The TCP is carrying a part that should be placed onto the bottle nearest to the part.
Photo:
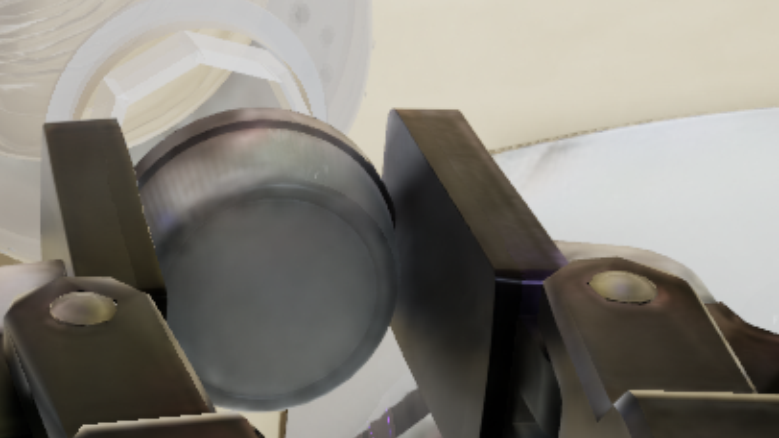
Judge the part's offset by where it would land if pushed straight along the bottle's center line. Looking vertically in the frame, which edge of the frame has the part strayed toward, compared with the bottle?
The bottom edge
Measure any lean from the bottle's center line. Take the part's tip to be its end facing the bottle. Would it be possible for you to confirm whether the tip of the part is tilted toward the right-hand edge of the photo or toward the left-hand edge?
It is tilted toward the right-hand edge.
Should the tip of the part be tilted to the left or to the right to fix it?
The tip should be tilted to the left.
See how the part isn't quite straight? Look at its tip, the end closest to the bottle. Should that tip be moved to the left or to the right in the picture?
Left
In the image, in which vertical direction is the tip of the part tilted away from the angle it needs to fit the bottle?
Up
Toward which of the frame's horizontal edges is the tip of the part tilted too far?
Toward the top edge
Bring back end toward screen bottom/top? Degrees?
Toward screen top, 4°
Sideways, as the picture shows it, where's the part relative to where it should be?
Too far right
